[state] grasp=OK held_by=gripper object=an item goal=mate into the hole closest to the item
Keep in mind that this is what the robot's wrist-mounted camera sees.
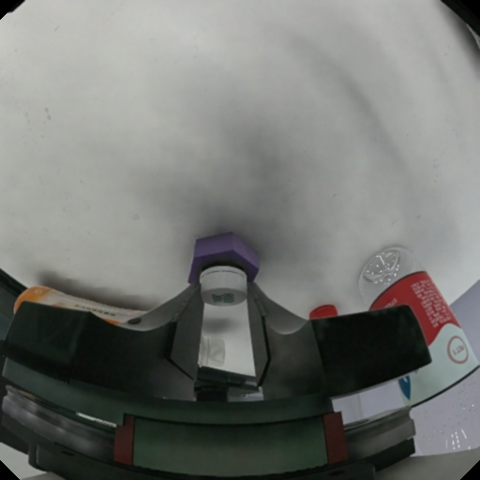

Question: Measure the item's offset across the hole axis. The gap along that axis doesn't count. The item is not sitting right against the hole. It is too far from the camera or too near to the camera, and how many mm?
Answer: Too near to the camera, by 3.3 mm.

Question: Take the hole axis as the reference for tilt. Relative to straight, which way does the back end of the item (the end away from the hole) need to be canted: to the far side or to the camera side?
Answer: Camera side

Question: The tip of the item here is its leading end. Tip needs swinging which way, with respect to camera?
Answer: Away from the camera.
